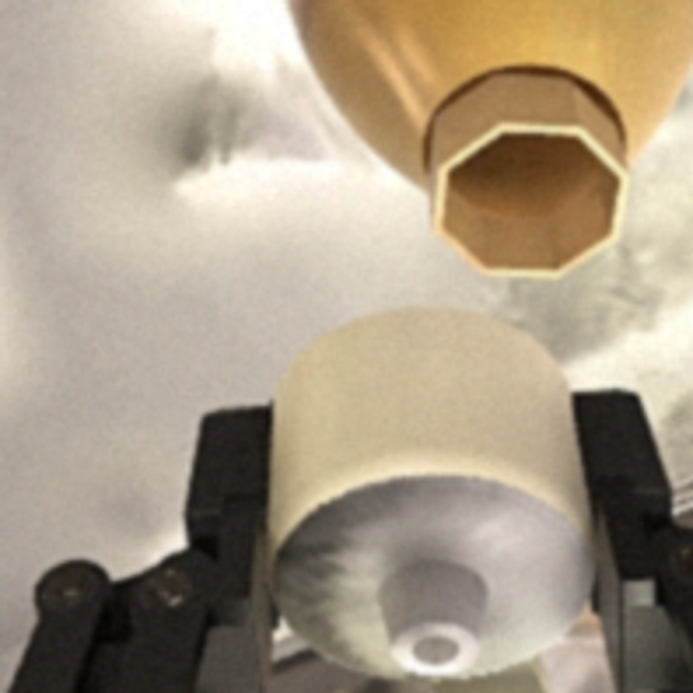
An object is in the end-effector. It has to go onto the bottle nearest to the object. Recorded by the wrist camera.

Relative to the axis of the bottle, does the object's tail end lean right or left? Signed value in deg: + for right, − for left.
0

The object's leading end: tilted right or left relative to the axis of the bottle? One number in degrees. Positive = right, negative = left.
0

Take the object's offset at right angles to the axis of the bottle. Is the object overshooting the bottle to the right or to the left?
left

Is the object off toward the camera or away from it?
toward

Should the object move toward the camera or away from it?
away
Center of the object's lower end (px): [421, 409]
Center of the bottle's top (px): [530, 203]
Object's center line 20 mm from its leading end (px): [429, 554]
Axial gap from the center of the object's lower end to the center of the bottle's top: 44.0 mm
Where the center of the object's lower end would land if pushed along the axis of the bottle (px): [409, 183]
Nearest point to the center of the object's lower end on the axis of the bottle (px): [570, 432]
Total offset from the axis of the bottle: 19.0 mm
